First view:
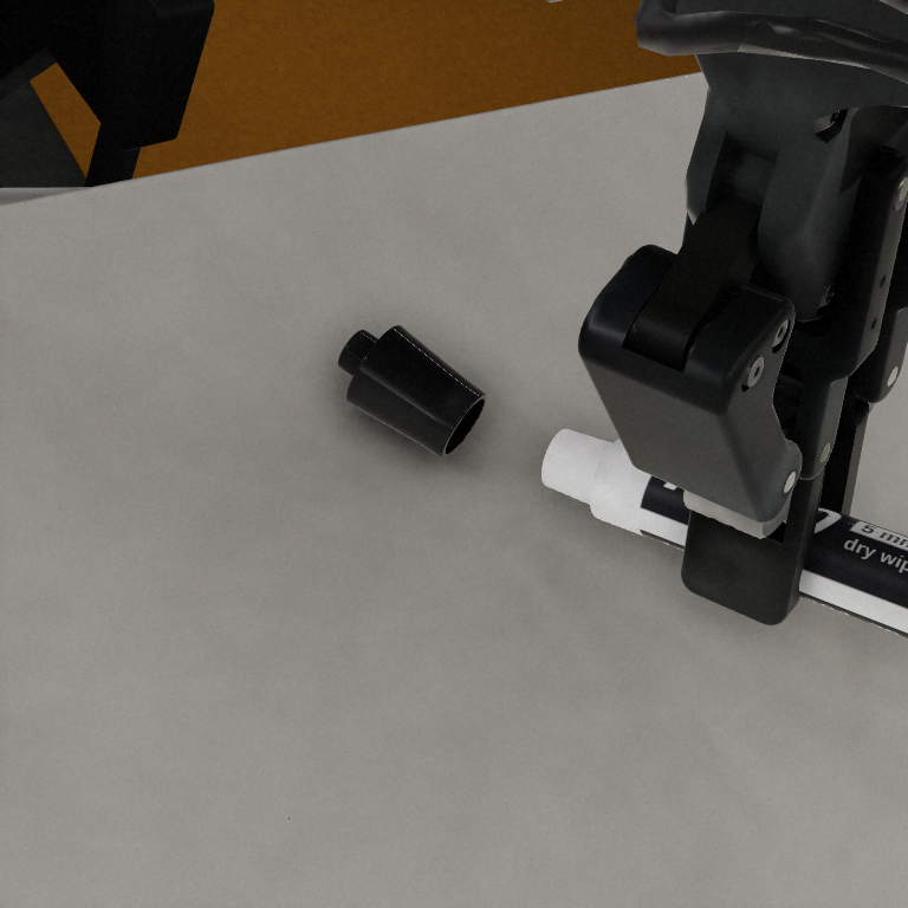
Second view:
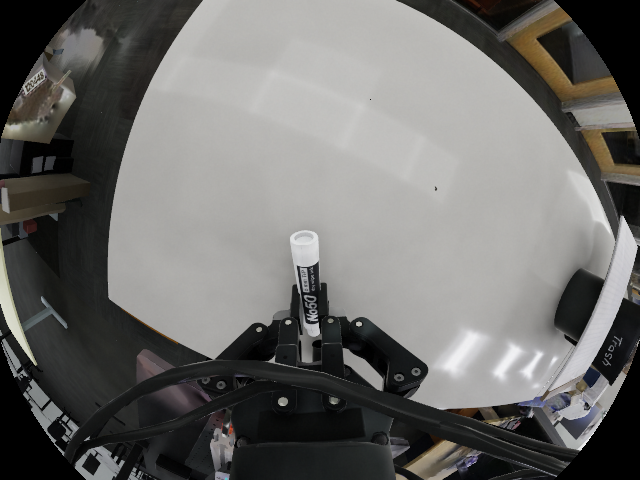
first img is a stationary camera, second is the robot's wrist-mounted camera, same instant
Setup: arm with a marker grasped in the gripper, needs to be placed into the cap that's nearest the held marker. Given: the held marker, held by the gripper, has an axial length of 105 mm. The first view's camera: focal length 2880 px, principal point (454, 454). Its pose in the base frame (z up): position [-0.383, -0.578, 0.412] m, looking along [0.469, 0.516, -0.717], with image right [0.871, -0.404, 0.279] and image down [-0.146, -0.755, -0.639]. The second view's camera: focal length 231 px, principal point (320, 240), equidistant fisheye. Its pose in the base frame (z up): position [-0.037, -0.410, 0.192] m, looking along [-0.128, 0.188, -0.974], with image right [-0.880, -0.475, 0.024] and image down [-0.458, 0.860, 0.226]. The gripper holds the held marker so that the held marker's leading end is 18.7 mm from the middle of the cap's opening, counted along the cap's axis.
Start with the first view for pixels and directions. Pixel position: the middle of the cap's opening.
(464, 426)
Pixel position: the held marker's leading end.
(557, 457)
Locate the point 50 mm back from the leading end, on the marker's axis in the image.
(784, 541)
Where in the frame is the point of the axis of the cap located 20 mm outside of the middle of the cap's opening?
(546, 482)
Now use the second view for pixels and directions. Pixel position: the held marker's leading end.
(314, 331)
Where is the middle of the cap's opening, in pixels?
(319, 343)
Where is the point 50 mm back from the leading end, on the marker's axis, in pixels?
(309, 296)
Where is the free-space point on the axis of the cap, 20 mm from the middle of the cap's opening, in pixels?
(318, 328)
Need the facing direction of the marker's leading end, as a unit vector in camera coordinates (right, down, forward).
[0.05, 0.84, 0.54]
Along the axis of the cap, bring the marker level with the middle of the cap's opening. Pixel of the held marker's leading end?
(315, 346)
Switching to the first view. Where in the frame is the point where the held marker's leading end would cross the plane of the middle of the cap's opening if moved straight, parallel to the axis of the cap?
(480, 405)
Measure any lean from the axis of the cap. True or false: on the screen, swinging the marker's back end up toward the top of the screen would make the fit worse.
True
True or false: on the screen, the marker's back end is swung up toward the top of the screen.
True
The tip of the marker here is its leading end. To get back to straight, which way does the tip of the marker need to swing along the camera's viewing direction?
Toward the camera
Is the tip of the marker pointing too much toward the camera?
No
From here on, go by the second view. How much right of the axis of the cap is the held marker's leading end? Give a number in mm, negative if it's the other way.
-4.3
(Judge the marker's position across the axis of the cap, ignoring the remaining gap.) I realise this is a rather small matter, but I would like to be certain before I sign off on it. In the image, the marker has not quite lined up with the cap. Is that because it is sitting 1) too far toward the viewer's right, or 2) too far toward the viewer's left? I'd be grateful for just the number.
2
